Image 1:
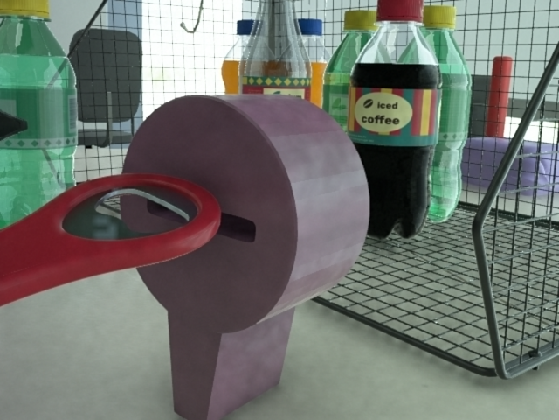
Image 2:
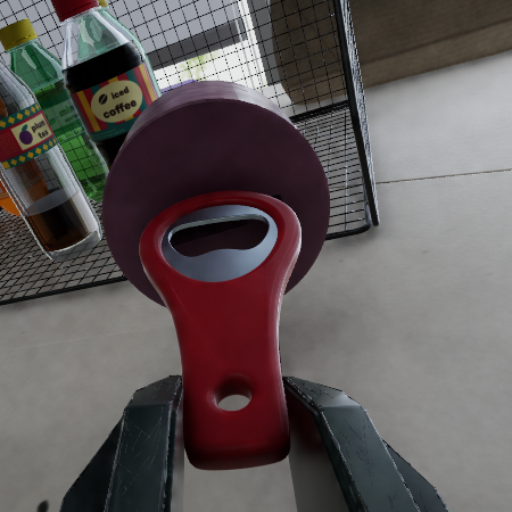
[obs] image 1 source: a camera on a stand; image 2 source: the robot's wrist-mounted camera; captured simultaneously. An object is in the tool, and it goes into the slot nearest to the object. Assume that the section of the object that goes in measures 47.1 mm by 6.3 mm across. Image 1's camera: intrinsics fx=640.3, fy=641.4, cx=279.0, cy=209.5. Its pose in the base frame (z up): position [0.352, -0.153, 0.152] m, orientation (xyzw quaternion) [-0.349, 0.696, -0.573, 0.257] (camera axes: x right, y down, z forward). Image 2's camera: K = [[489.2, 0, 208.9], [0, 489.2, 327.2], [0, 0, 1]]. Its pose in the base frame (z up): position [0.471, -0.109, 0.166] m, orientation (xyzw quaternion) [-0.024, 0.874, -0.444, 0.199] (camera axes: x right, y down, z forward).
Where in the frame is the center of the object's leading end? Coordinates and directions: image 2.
(215, 197)
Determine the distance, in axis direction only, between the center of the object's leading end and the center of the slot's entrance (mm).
3.2
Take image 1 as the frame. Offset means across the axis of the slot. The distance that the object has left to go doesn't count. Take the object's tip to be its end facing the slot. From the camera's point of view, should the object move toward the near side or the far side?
Toward the far side.
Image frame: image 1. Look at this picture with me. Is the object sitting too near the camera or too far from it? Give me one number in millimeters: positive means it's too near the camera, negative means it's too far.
+5.4 mm
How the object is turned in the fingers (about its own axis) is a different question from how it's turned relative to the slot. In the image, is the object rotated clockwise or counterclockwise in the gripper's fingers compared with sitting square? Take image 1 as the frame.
counterclockwise
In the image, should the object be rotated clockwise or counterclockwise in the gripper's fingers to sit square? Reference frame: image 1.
clockwise
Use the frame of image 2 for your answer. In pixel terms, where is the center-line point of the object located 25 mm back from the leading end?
(219, 240)
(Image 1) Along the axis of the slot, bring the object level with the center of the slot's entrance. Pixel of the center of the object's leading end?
(204, 188)
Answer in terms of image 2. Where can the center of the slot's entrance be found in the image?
(216, 222)
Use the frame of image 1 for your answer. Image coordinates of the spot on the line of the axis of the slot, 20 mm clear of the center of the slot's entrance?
(151, 227)
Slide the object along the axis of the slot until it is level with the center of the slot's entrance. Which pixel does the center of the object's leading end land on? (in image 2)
(215, 194)
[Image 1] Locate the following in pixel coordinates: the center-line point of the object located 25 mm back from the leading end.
(134, 214)
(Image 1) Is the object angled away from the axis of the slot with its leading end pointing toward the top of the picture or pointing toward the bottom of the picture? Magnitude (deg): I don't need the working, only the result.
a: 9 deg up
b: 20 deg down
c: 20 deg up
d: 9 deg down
a
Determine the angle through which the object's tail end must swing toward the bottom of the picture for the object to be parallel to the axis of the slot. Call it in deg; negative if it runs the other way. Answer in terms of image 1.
-9
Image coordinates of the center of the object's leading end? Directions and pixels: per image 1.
(197, 189)
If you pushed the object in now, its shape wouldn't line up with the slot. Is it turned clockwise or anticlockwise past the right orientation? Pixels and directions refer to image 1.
It's turned clockwise past it.
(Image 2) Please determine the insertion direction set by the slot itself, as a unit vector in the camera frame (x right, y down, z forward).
[-0.03, -0.55, 0.83]
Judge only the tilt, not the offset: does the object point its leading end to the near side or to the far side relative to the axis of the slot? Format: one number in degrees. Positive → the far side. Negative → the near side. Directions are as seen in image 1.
-6
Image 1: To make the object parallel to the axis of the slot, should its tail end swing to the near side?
yes
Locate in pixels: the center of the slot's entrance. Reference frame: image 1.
(197, 216)
